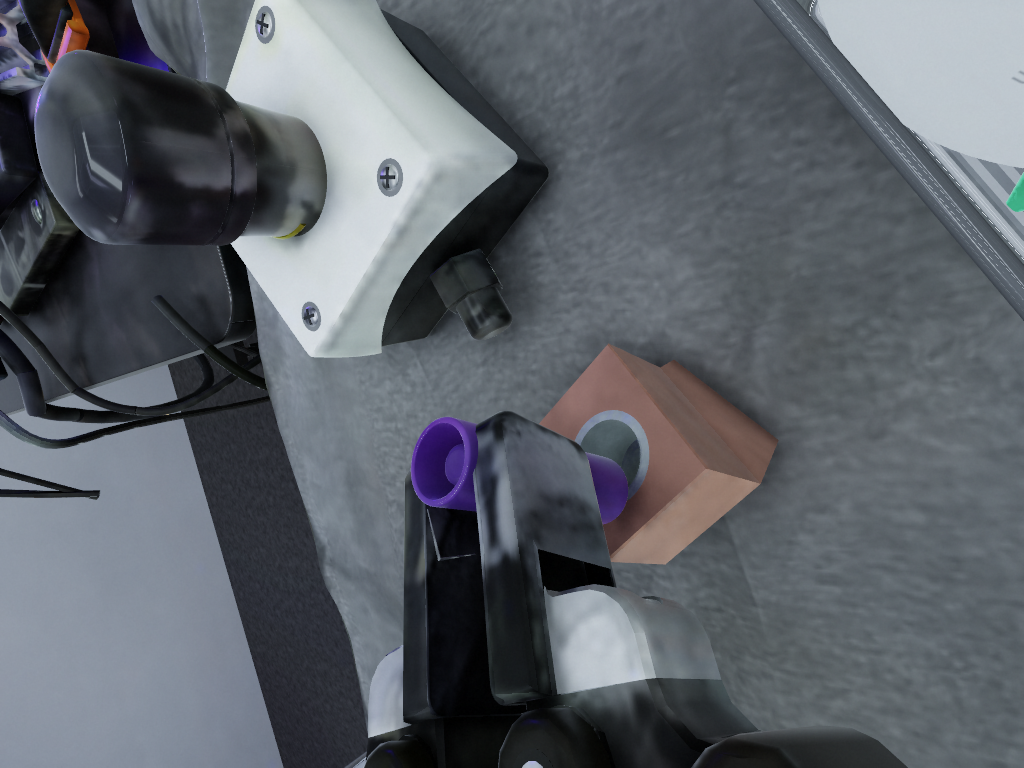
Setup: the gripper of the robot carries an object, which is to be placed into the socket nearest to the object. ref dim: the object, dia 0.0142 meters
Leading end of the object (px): (599, 490)
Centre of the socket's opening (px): (607, 457)
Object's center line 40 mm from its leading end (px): (460, 464)
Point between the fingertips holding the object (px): (495, 461)
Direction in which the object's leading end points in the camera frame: [0.67, 0.24, 0.70]
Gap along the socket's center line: 5 mm
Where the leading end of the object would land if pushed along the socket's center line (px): (614, 493)
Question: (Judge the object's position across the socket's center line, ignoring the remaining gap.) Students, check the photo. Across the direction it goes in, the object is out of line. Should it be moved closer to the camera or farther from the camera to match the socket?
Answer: Farther
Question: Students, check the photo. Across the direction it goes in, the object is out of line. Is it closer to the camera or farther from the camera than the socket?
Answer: Closer
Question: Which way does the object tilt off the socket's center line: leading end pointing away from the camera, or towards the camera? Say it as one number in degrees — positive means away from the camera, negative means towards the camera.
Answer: +5.4
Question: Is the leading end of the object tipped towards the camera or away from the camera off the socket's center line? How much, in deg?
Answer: Away, 5.4°
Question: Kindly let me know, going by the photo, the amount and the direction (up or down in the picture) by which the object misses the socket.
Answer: Down, 7 mm
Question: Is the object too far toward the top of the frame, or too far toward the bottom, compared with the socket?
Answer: Too far toward the bottom
